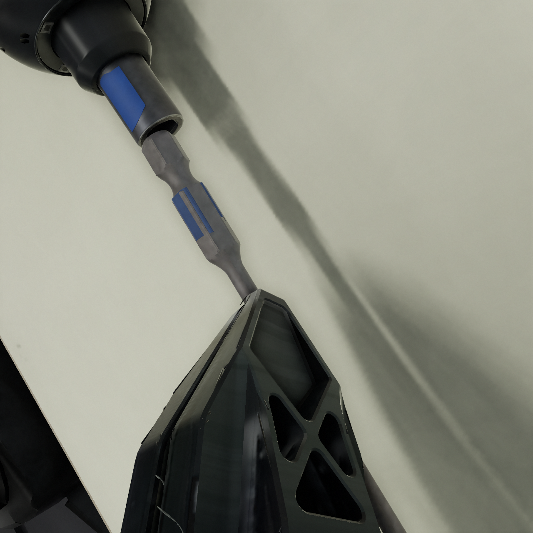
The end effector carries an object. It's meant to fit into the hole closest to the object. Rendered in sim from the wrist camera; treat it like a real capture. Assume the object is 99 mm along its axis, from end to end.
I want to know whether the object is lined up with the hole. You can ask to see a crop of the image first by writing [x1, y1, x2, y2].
[50, 80, 230, 260]
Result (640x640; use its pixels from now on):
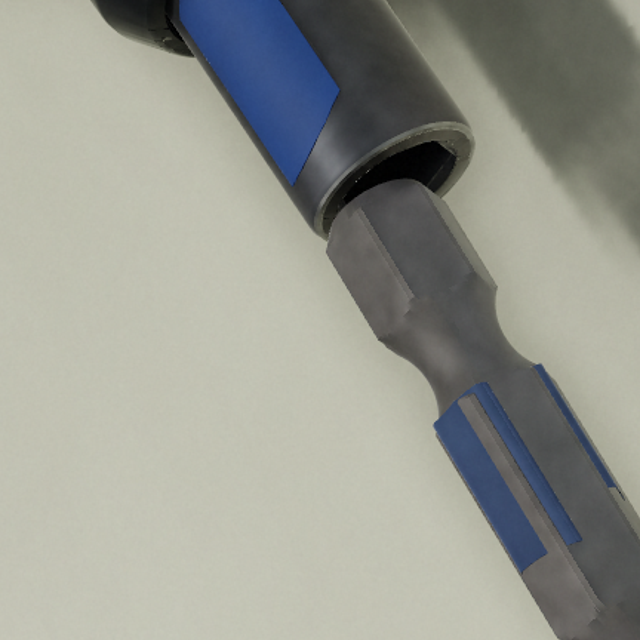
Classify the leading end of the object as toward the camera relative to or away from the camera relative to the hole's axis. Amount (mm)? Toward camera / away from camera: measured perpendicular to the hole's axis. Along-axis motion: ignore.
toward, 2 mm
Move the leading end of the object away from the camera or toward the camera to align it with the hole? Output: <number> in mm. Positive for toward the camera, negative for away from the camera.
-2
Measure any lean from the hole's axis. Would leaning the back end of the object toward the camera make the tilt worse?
Yes
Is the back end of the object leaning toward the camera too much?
Yes
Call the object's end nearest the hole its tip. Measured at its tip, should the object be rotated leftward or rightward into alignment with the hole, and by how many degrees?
Leftward, 3°
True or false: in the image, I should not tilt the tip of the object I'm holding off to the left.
False
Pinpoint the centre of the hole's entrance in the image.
(398, 186)
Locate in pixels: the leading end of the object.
(376, 210)
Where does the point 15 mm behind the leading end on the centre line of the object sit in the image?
(517, 443)
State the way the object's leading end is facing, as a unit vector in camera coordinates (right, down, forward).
[-0.52, -0.84, 0.13]
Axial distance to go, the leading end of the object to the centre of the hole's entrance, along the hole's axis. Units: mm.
1 mm
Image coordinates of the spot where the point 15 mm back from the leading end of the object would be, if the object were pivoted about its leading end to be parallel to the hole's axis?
(531, 439)
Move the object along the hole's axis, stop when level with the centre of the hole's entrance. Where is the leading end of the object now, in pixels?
(364, 193)
